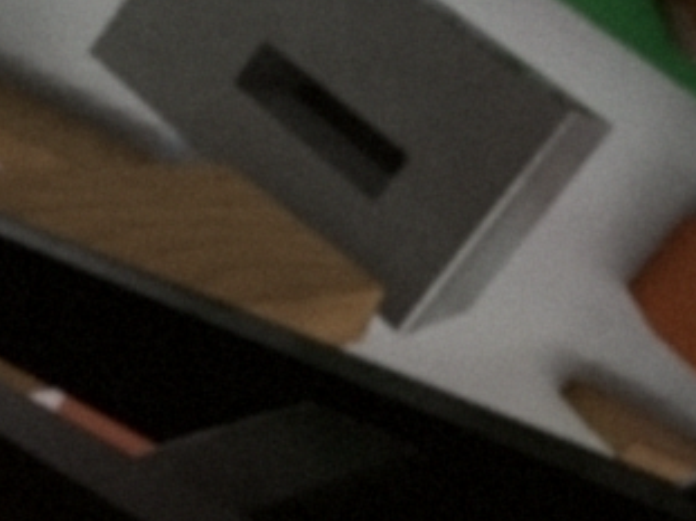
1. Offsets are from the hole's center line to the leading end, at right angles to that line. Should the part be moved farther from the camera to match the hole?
Yes
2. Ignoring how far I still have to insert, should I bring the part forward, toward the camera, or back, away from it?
I should bring it back.
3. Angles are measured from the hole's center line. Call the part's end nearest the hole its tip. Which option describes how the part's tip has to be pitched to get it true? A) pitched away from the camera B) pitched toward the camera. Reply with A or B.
A
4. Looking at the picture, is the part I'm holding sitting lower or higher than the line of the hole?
lower
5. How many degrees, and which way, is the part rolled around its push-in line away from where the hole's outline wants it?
10.3° counterclockwise.
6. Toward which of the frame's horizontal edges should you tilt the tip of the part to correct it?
Toward the bottom edge
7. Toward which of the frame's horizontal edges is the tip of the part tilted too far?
Toward the top edge
